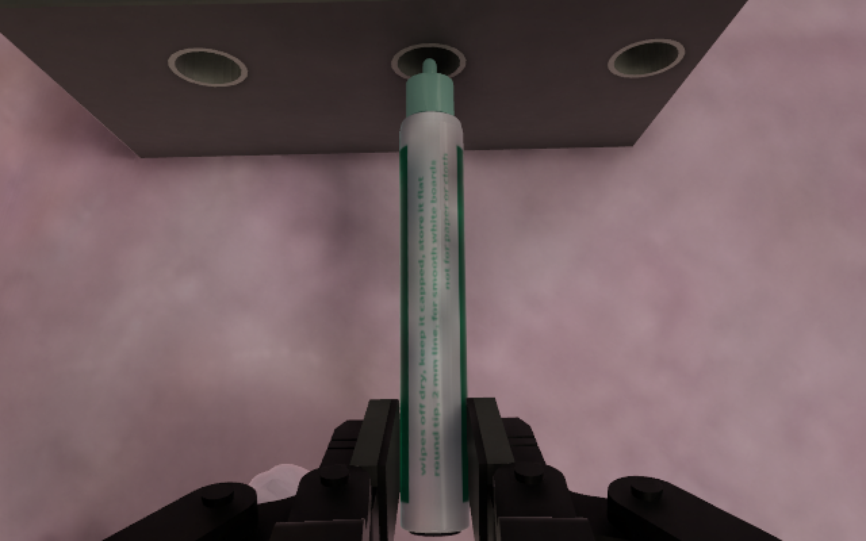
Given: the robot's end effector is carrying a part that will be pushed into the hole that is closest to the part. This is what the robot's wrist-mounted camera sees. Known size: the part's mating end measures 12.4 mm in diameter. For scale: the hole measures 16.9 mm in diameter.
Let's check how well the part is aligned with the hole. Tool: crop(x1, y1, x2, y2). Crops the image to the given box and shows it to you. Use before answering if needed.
crop(270, 0, 510, 240)
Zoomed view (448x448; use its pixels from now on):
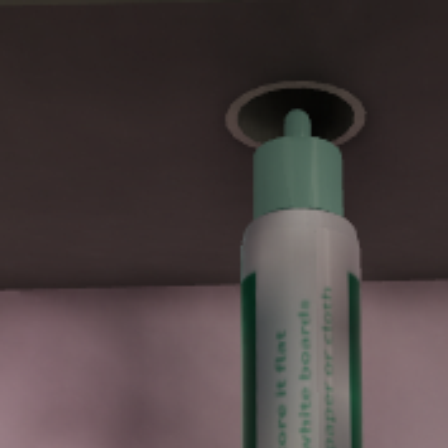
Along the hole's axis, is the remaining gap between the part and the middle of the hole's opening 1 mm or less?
yes
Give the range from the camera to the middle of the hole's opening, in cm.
18.6 cm
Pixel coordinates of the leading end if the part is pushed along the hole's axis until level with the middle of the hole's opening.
(297,108)
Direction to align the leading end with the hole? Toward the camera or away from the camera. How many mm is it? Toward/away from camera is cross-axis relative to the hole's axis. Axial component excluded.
away, 3.1 mm
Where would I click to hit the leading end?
(297,111)
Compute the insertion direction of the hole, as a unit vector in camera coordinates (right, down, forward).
[-0.03, -0.98, 0.21]
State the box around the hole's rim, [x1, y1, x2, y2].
[236, 87, 354, 148]
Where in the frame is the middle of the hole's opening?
(295,119)
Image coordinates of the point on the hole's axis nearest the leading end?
(295,122)
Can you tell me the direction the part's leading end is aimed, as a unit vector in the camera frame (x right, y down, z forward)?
[-0.01, -0.98, 0.22]
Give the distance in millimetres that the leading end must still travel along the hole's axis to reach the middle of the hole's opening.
0.4 mm
